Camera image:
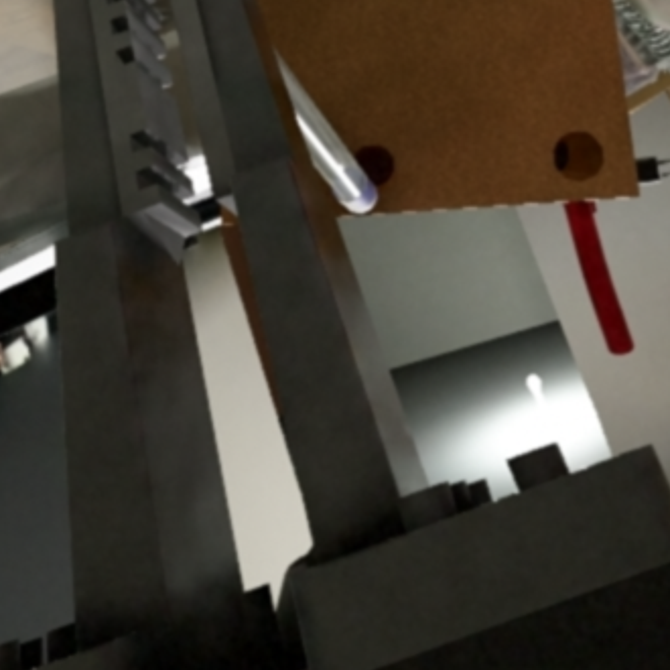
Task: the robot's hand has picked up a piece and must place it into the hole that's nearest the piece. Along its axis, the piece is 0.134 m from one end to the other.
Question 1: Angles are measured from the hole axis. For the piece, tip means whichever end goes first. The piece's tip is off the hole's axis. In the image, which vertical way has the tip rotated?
Down

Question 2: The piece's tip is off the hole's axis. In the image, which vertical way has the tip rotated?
Down

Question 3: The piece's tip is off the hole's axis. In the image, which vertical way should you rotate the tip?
Up

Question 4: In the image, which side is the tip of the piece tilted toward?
Right

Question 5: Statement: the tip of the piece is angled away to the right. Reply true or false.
true

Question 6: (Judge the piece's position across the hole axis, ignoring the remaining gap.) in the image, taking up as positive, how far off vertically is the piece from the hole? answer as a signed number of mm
-5 mm

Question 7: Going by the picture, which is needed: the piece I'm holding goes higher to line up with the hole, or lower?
higher

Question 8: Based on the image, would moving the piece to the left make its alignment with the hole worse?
Yes
